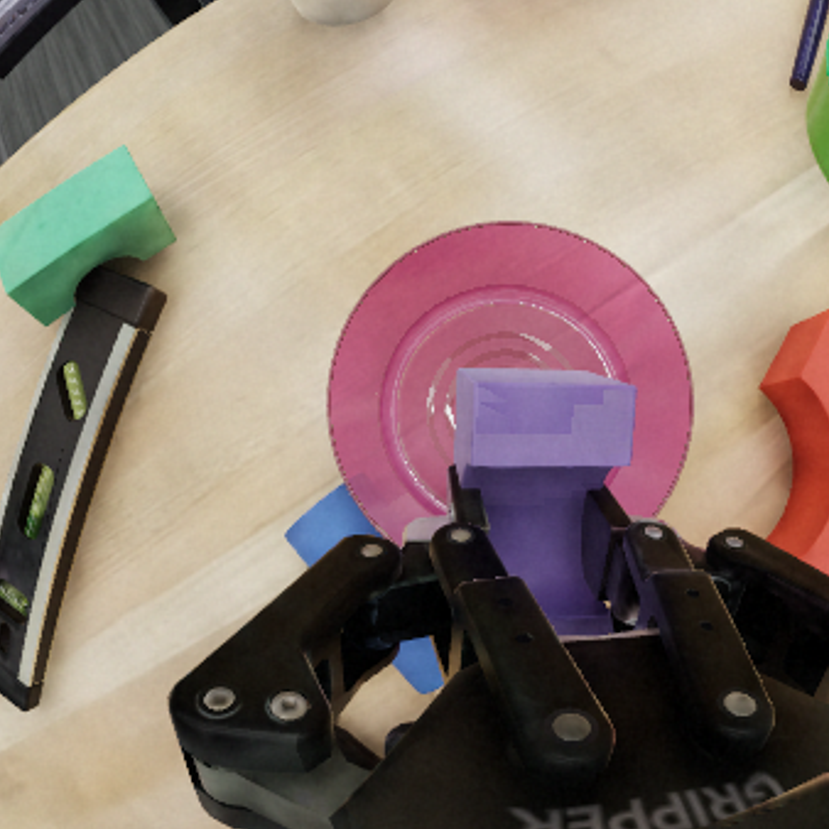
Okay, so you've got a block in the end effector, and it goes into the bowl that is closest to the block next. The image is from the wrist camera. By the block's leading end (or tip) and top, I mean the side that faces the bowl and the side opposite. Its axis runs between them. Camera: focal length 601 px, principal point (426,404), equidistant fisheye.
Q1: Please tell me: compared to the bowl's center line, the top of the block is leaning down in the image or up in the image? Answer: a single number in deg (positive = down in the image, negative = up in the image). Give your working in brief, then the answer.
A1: Leading end at (516,498)
30 mm back along its center line: (539,534)
If it were straight, that would be at (524,506)
The difference has a component of 28.8 px down in the image
At about 4.11 px/mm, that's 28.8 / 4.11 = 7.0 mm
Its top leans asin(7.0 / 30) = 13° that way, so its leading end points up in the image
=> 13
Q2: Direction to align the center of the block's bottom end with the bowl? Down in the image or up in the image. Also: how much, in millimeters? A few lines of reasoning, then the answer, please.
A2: Leading end at (516,498), bowl at (513,398)
Gap along the axis ≈ 12.5 mm
Pushed straight in, it lands at (513,496)
Its miss has a component of 97.5 px down in the image
Scale that way ≈ 3.22 px/mm
Offset = 97.5 / 3.22 = 30.3 mm
=> Up, 30.3 mm
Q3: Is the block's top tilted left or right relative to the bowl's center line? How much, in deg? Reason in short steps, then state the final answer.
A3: Leading end at (516,498)
30 mm back along its center line: (539,534)
If it were straight, that would be at (524,506)
The difference has a component of 16.2 px right
At about 4.12 px/mm, that's 16.2 / 4.12 = 3.9 mm
Its top leans asin(3.9 / 30) = 7° that way, so its leading end points left
=> Right, 7°
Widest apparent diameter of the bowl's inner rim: 362 px
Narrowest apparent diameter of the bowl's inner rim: 356 px
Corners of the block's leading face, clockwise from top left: (456,366), (586,370), (565,611), (447,614)
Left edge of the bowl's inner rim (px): (329,400)
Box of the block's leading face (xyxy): [447, 366, 586, 614]
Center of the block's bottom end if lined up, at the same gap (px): (515,394)
